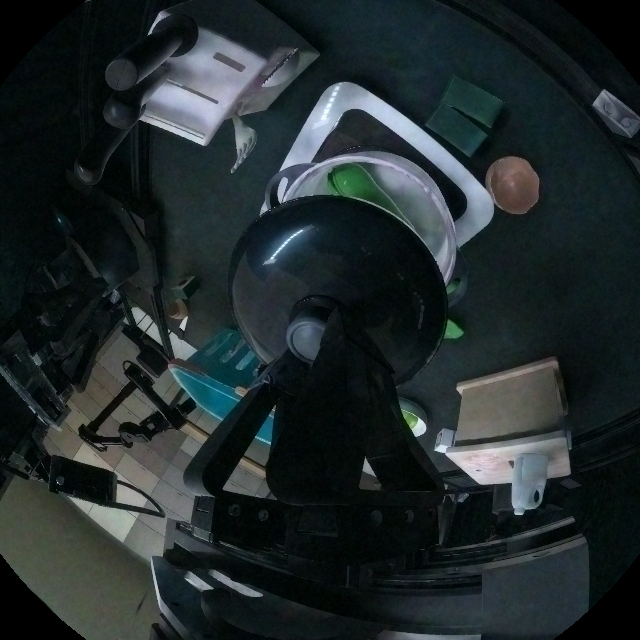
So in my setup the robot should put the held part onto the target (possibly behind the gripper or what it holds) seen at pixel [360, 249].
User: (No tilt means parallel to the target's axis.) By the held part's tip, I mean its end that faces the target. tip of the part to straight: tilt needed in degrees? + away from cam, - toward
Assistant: -14.5°

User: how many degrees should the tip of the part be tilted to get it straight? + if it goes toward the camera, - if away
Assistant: +14.5°

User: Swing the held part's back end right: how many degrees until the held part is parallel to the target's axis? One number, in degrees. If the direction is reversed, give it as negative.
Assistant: -0.6

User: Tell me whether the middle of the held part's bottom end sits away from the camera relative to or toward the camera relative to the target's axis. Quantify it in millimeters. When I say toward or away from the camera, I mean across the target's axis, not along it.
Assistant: Away, 9 mm

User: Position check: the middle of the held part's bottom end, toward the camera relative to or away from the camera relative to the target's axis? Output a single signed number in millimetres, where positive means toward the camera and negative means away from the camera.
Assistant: -9
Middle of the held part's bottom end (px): (330, 310)
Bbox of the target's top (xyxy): [278, 156, 455, 318]
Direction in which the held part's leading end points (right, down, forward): [0.29, -0.52, 0.80]
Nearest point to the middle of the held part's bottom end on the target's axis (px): (333, 297)
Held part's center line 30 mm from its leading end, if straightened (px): (306, 354)
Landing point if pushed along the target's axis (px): (357, 260)
